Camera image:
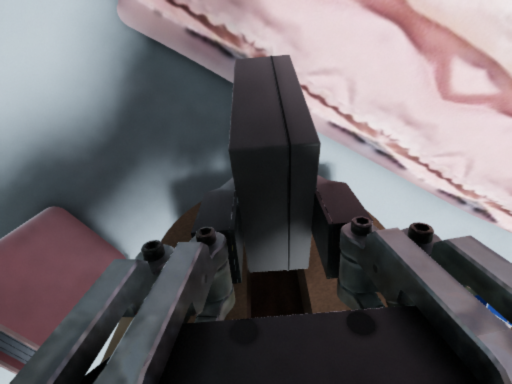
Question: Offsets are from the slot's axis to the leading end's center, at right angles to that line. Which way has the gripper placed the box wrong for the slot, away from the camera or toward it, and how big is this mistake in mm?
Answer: Away from the camera, 22.2 mm.

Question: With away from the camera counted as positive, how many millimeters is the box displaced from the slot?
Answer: 22.2 mm

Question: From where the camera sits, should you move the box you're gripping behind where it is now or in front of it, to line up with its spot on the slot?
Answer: In front

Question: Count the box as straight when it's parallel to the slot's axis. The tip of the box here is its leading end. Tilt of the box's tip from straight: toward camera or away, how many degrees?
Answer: Away, 5°

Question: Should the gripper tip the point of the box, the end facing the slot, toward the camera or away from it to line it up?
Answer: Toward the camera
